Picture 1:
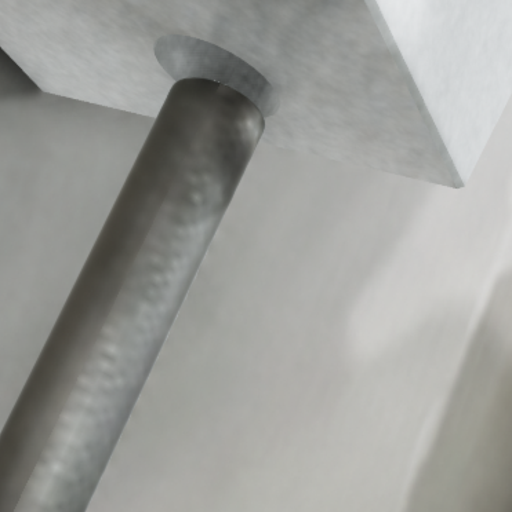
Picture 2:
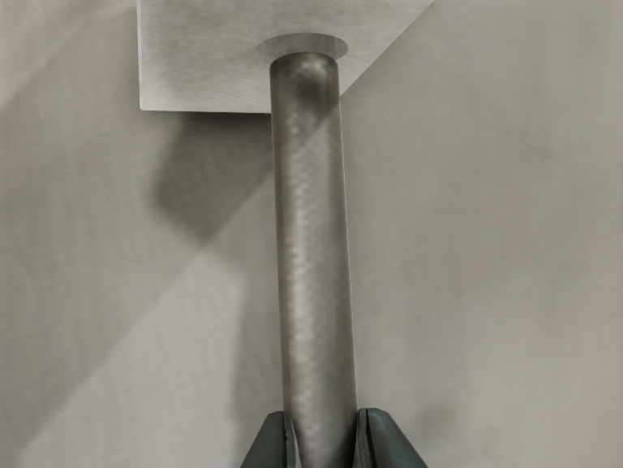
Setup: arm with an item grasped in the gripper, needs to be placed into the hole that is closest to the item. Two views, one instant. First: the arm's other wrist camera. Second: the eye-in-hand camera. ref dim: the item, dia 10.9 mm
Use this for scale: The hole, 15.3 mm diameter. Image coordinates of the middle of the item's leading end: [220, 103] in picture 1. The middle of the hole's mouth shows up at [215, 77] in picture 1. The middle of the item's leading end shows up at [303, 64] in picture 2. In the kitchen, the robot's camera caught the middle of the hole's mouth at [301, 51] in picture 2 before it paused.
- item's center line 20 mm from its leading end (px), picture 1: [141, 266]
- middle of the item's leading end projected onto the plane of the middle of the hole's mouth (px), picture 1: [233, 79]
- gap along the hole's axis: 3.1 mm
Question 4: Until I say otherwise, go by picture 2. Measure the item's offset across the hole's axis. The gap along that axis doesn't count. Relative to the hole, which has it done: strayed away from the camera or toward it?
toward
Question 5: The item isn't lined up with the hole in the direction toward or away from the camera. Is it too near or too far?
Too near
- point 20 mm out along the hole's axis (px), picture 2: [306, 172]
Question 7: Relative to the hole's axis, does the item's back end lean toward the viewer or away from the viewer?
toward
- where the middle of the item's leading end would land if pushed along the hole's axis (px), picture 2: [302, 45]
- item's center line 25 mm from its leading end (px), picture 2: [311, 219]
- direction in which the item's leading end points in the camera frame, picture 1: [0.43, -0.88, 0.22]
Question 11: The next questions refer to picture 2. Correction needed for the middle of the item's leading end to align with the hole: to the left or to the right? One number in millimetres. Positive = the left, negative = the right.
0.3
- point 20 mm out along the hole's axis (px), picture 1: [128, 233]
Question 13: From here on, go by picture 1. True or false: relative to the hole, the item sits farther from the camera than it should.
False
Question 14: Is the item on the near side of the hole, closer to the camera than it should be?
Yes
